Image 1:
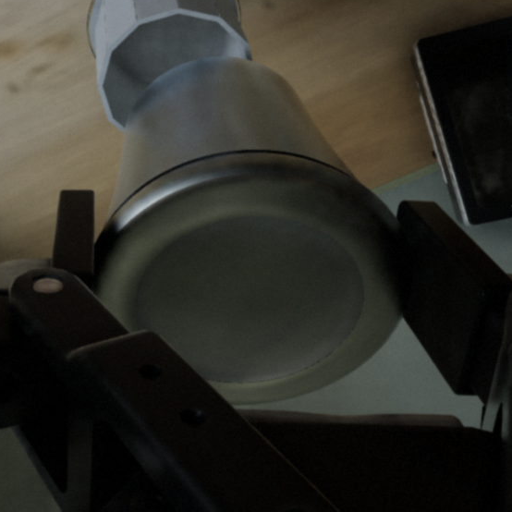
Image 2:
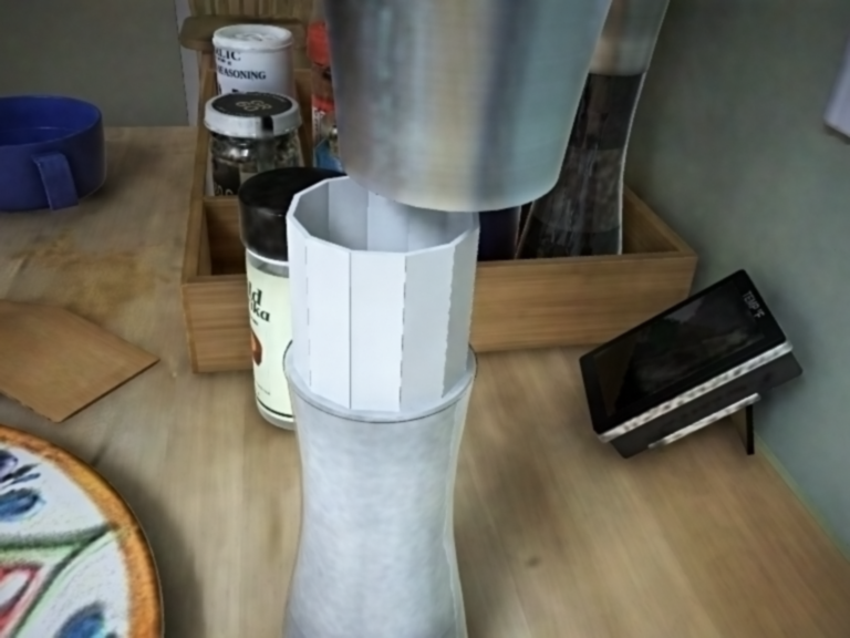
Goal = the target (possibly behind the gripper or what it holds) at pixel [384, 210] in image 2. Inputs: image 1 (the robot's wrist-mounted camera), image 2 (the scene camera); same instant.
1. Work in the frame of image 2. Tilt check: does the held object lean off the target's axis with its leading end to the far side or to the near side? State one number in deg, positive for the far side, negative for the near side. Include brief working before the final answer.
Leading end at [449, 161]
30 mm back along its center line: [462, 18]
If it were straight, that would be at [459, 16]
The difference has a component of 1.5 px to the near side
At about 1.11 px/mm, that's 1.5 / 1.11 = 1.4 mm
Its tail end leans asin(1.4 / 30) = 3° that way, so its leading end points to the far side
=> 3
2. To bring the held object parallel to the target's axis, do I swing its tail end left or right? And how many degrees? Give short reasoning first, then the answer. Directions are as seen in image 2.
Leading end at [449, 161]
30 mm back along its center line: [462, 18]
If it were straight, that would be at [459, 16]
The difference has a component of 2.4 px right
At about 5.08 px/mm, that's 2.4 / 5.08 = 0.5 mm
Its tail end leans asin(0.5 / 30) = 1° that way, so its leading end points left
=> 1° left
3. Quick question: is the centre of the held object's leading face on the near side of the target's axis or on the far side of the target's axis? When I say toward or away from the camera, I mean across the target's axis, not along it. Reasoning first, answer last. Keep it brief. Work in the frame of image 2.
Image 2: leading end at [449, 161], target at [384, 210]
Image 1: leading end at [214, 137], target at [177, 83]
Let g be the gap along the axis, d the offset away from image 2's camera, and s the offset to the right in image 2
s ≈ 13.5 mm
In image 2 it looks 11.0 mm out along the axis: 0.91 g + 0.42 d - 0.02 s = 11.0
In image 1 it looks 6.5 mm across the axis (right is positive): 1.0 d + 0.05 s = 6.5
Solving: g = 9.7 mm, d = 5.8 mm
=> far side
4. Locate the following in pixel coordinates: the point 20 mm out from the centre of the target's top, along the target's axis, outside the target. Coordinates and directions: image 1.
[185, 120]
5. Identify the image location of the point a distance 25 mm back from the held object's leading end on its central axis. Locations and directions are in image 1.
[225, 193]
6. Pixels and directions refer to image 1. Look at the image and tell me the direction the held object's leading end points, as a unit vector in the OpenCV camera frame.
[0.04, -0.55, 0.84]
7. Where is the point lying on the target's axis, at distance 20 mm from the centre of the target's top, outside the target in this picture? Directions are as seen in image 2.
[387, 120]
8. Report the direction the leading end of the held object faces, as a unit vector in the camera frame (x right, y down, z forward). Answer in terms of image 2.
[-0.07, 0.81, 0.58]
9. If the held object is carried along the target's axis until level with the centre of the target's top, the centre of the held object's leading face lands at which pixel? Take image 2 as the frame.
[446, 202]
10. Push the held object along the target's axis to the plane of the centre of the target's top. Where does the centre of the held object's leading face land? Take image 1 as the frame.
[209, 120]
